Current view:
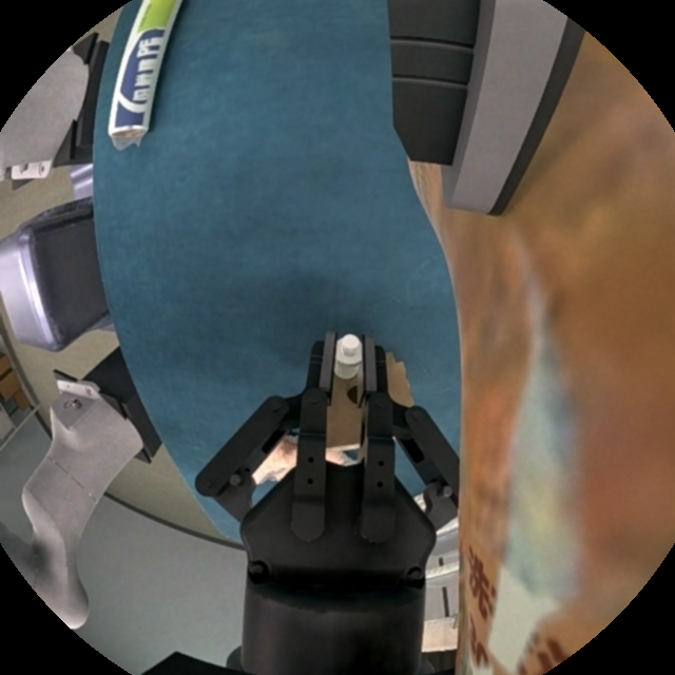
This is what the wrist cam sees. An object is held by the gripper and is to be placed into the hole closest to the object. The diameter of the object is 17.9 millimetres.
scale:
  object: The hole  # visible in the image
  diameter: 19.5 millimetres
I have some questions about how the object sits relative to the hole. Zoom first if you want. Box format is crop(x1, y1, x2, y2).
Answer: crop(290, 330, 400, 440)
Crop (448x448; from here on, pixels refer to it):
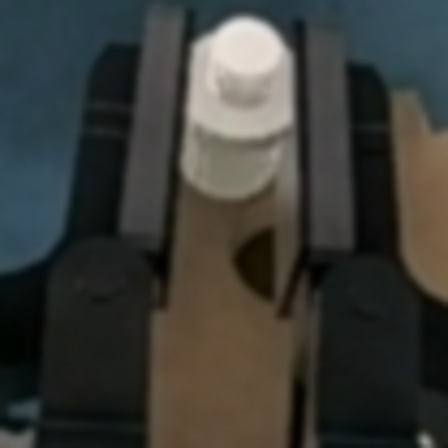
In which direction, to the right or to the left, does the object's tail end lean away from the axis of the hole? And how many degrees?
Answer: 4° right
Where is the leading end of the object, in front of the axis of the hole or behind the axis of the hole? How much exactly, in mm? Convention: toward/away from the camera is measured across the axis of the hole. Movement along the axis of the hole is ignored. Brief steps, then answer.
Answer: Leading end at (227, 158), hole at (290, 247)
Gap along the axis ≈ 16.8 mm
Pushed straight in, it lands at (226, 198)
Its miss has a component of 42.4 px away from the viewer
Scale that way ≈ 5.82 px/mm
Offset = 42.4 / 5.82 = 7.3 mm
Answer: 7.3 mm behind
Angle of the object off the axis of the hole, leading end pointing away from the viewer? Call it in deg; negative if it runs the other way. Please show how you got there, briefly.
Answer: Leading end at (227, 158)
20 mm back along its center line: (241, 81)
If it were straight, that would be at (229, 99)
The difference has a component of 19.6 px away from the viewer
At about 6.71 px/mm, that's 19.6 / 6.71 = 2.9 mm
Its tail end leans asin(2.9 / 20) = 8° that way, so its leading end points toward the viewer
Answer: -8
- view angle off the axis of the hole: 19°
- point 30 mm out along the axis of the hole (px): (304, 177)
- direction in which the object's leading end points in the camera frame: [-0.07, 0.61, 0.79]
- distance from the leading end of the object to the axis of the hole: 13.3 mm
